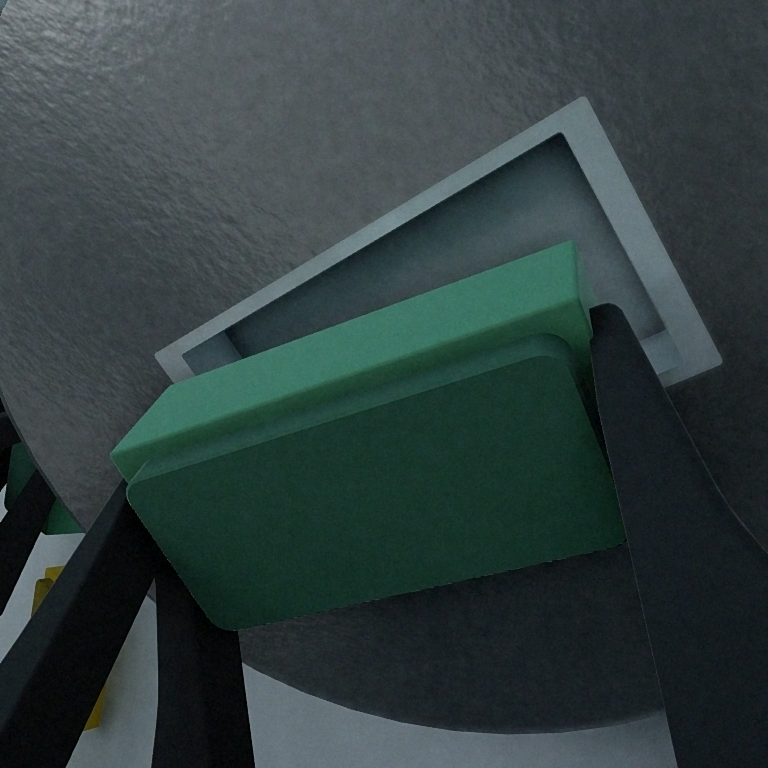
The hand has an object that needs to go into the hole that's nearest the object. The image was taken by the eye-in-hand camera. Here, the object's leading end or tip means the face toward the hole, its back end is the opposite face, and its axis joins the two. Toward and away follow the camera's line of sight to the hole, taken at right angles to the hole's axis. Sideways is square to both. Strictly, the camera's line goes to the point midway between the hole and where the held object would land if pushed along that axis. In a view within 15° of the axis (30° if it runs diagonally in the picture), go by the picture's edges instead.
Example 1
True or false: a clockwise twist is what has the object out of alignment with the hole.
True

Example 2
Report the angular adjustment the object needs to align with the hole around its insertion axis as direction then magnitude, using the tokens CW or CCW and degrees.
CCW 9

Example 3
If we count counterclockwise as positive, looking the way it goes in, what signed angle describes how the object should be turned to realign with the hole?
9°

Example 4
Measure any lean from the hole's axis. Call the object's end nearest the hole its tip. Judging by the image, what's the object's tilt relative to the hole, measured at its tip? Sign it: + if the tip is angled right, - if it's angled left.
-4°

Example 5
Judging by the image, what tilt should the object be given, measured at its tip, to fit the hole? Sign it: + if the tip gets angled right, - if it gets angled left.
4°

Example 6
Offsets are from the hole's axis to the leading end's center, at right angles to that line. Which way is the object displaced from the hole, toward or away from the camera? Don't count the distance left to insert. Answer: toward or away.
away

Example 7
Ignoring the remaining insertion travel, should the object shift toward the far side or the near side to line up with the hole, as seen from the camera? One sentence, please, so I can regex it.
It should shift toward the near side.

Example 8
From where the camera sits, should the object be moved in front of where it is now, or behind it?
in front
